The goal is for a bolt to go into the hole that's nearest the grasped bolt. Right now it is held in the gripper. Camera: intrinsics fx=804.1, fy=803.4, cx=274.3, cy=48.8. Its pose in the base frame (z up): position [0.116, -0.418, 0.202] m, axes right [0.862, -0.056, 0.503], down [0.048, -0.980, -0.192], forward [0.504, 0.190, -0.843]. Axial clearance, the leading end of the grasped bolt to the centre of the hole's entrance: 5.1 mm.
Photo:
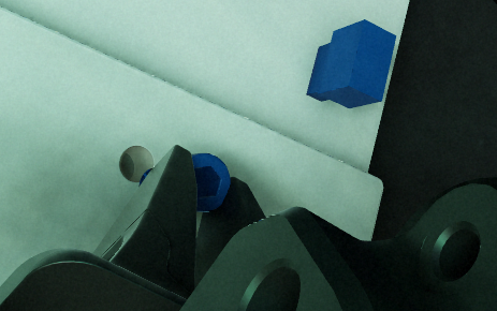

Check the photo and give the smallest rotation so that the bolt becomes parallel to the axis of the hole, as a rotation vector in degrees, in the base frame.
[-2, -1, 0]
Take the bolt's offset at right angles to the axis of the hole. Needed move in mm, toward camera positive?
1.6 mm
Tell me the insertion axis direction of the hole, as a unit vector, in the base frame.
[0.00, 0.00, -1.00]
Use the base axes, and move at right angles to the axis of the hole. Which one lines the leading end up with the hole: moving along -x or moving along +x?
-x
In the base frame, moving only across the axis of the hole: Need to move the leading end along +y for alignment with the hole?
Yes
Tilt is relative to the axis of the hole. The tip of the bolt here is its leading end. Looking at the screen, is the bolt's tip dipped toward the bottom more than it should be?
No
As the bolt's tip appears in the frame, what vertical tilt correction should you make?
Tip tilted down
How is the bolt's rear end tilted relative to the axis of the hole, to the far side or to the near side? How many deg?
Far side, 1 degree
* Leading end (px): (153, 184)
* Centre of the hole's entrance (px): (137, 163)
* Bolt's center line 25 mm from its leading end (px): (198, 182)
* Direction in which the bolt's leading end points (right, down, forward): [-0.52, 0.16, 0.84]
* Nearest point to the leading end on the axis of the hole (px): (144, 162)
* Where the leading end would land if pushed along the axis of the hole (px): (146, 185)
